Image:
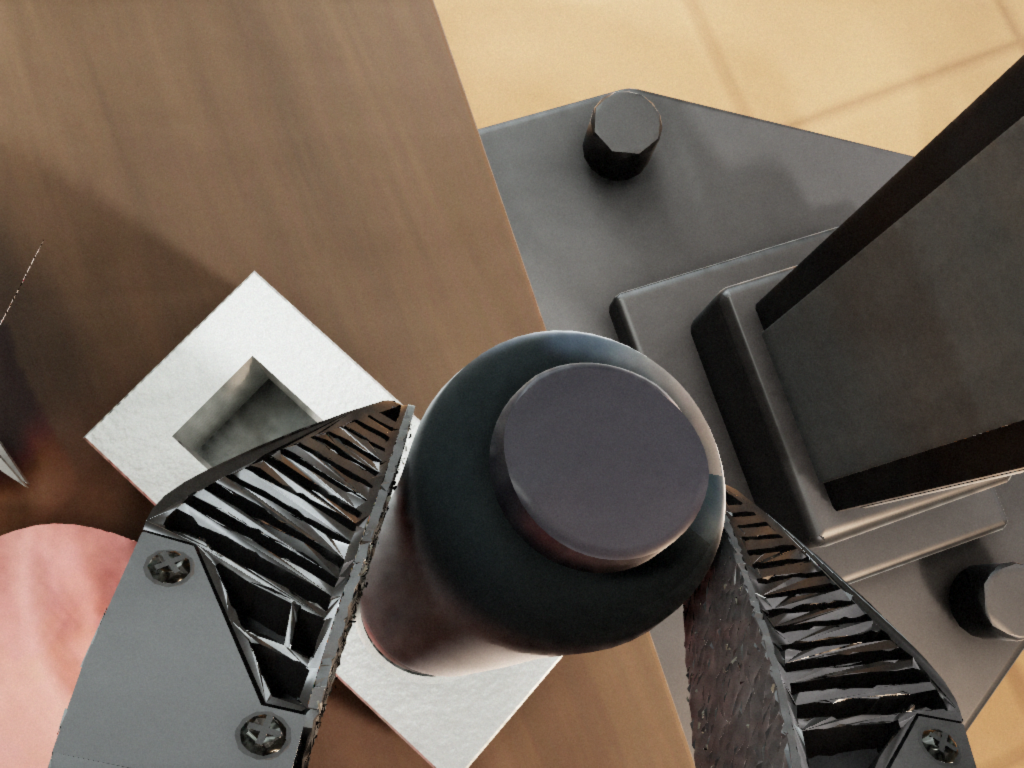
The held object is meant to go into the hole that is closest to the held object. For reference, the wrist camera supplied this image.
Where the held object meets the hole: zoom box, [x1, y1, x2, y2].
[220, 328, 660, 768]
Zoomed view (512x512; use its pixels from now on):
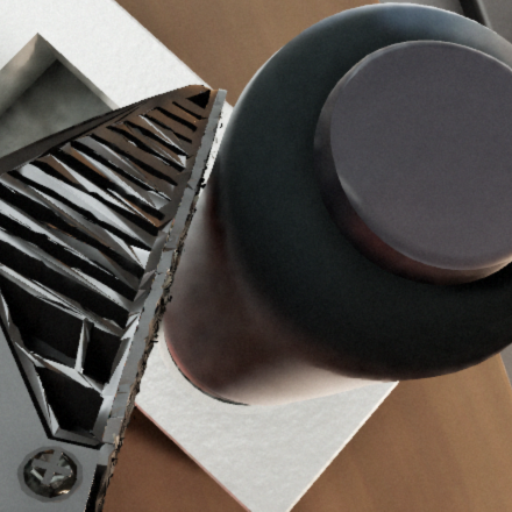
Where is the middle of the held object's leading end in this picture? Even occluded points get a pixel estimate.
(247, 315)
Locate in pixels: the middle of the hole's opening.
(248, 316)
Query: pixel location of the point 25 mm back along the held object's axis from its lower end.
(270, 296)
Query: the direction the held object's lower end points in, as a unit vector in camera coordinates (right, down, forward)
[-0.25, 0.34, 0.91]
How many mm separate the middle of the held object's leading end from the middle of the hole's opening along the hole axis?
Can't tell exactly when looking along the axis: roughly 0 to 18 mm. A side view would settle it.
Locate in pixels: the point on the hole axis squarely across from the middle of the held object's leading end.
(248, 315)
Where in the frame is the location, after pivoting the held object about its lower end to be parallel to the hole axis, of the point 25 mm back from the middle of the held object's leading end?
(247, 314)
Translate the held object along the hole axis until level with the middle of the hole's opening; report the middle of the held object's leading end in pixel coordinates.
(247, 315)
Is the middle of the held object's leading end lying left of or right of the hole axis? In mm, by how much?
0 mm
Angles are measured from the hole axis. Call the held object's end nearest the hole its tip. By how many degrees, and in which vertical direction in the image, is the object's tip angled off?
8° down
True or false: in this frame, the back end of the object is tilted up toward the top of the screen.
True
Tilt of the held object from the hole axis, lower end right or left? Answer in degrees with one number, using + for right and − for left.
-10
